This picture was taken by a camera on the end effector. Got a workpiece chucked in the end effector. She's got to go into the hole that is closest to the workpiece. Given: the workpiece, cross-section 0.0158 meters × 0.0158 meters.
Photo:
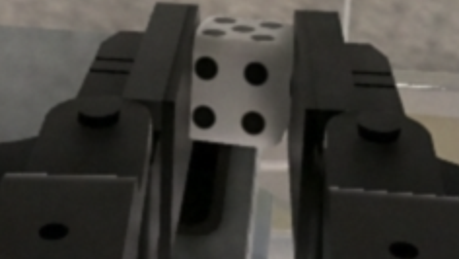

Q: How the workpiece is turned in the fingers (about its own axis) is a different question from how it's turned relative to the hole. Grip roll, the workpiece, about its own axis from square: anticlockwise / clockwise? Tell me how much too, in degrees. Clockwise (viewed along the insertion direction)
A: 10° clockwise
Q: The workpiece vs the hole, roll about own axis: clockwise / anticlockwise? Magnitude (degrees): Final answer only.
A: 7° clockwise
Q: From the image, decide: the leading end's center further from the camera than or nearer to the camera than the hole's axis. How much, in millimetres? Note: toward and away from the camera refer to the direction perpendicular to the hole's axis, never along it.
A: 2.4 mm further
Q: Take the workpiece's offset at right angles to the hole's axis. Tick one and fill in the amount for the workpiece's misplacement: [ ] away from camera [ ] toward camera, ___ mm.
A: Away from camera, 2.4 mm
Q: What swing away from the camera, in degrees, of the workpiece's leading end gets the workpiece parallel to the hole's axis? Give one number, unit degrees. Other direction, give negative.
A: 21
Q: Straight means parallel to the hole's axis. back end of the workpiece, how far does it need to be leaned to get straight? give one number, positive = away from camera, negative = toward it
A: -21°
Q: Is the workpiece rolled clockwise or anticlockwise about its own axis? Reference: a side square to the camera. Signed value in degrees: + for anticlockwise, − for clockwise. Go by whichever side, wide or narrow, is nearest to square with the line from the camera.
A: -11
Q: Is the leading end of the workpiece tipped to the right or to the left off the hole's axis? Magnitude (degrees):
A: 2° left
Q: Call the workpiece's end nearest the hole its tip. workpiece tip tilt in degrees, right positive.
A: -2
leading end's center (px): (238, 128)
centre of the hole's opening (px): (149, 169)
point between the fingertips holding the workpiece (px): (243, 83)
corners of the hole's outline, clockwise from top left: (97, 119), (222, 128), (207, 226), (67, 215)
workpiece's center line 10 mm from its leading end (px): (241, 65)
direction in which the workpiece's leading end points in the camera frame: [-0.05, 0.99, 0.12]
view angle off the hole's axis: 46°
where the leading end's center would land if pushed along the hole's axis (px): (237, 156)
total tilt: 21°
